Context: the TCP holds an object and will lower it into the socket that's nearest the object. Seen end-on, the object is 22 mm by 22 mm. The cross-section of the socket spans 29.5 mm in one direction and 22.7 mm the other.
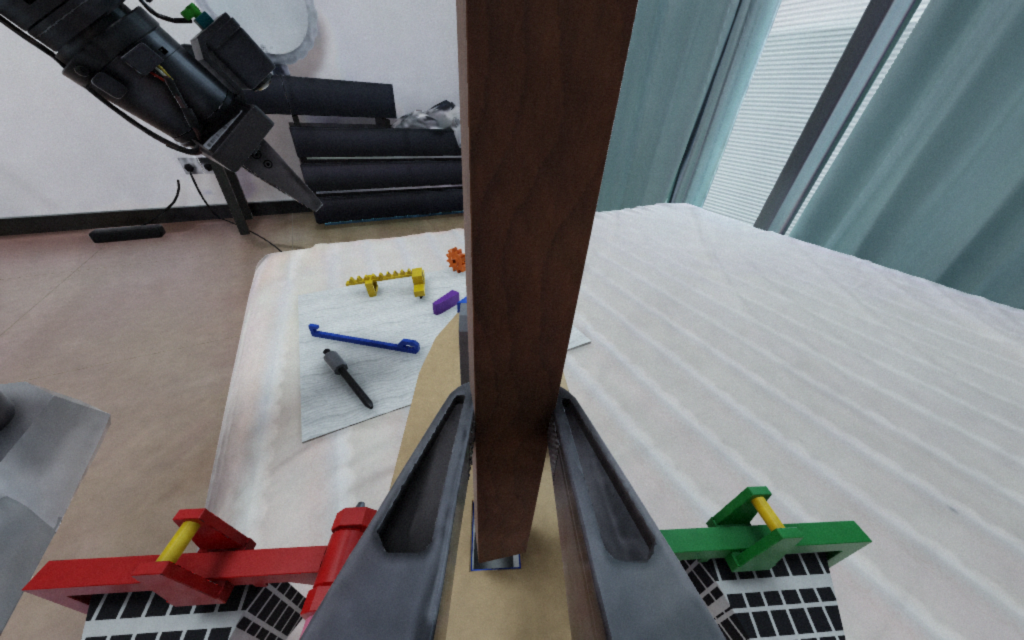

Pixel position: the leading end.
(498, 532)
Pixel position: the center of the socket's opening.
(495, 531)
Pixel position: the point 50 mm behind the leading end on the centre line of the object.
(502, 478)
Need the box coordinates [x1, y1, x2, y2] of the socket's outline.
[469, 498, 521, 571]
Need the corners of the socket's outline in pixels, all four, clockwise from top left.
(472, 500), (516, 498), (521, 568), (469, 571)
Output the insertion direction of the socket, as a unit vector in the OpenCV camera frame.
[-0.06, 0.82, 0.57]
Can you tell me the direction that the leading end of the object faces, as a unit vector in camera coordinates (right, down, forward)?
[-0.05, 0.82, 0.58]
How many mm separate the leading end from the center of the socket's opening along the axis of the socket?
8.4 mm
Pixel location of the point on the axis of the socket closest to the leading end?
(495, 524)
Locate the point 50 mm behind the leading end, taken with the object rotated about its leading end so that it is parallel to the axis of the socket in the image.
(503, 477)
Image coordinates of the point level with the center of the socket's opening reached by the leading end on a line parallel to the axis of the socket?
(497, 539)
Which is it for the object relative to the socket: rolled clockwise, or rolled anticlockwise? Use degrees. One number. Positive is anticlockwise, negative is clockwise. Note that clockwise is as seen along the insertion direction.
8
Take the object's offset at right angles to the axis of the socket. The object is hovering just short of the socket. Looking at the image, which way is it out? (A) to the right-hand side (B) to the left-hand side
A
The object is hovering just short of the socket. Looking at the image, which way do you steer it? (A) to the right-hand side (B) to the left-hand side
B
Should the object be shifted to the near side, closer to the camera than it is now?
No
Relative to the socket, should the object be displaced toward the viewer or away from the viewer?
Away from the viewer
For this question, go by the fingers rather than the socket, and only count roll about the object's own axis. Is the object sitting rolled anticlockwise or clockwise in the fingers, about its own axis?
Anticlockwise
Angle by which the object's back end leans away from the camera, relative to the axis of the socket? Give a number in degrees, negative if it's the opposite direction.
0
